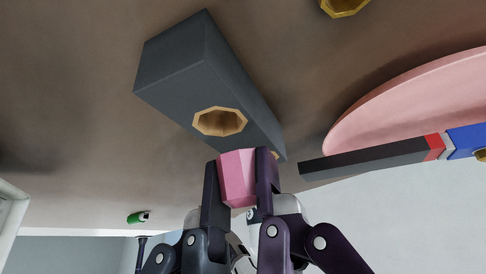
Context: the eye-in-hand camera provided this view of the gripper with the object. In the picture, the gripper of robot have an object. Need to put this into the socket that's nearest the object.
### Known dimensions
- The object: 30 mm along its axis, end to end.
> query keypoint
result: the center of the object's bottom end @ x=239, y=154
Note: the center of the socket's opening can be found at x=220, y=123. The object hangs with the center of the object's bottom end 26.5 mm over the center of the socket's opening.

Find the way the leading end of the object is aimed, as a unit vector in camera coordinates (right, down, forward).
[-0.18, -0.95, 0.28]

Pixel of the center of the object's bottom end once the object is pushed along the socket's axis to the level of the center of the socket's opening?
x=237, y=118

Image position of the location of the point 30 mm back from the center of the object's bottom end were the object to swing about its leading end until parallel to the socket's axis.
x=243, y=205

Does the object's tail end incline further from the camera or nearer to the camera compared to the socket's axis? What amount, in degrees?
further, 12.5 deg

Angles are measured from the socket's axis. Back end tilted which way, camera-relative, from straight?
Away from the camera.

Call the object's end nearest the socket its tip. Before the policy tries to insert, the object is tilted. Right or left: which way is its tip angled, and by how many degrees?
Left, 7.0 degrees

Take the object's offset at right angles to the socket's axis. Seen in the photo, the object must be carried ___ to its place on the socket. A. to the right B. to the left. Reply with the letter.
B

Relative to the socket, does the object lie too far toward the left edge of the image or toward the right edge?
It lies too far toward the right edge.

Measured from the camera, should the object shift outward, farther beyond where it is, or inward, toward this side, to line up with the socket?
Outward
